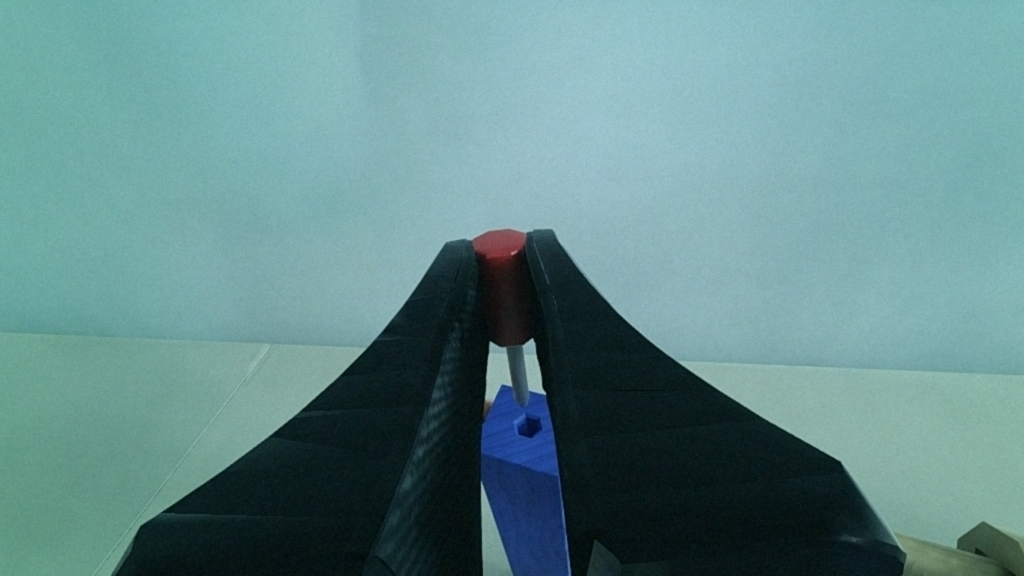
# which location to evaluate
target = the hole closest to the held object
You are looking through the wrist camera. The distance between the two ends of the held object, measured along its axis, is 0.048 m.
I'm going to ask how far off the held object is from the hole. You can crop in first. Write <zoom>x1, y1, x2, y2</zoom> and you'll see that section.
<zoom>450, 300, 600, 450</zoom>
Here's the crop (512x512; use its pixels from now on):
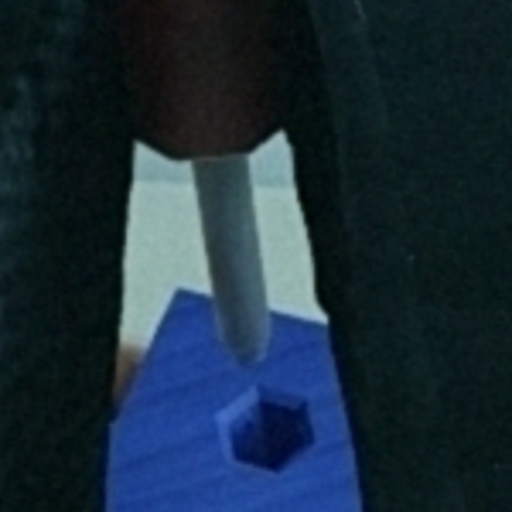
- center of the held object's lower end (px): [249, 357]
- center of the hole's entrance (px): [266, 429]
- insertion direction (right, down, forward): [0.11, 0.76, 0.64]
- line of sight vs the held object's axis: 44°
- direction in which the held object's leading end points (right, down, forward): [0.12, 0.86, 0.50]
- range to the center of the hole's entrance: 12.0 cm
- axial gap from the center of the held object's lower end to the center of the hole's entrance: 4.8 mm
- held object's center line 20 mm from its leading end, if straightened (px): [220, 186]
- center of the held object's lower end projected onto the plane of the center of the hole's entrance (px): [254, 392]
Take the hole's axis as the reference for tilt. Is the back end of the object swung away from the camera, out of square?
Yes
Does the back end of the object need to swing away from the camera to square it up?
No
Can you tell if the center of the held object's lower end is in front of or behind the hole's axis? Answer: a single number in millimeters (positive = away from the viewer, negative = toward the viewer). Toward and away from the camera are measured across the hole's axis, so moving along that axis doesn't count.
+3.5
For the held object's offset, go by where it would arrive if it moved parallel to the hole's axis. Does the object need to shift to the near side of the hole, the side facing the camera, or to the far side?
near
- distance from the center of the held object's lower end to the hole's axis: 3.5 mm
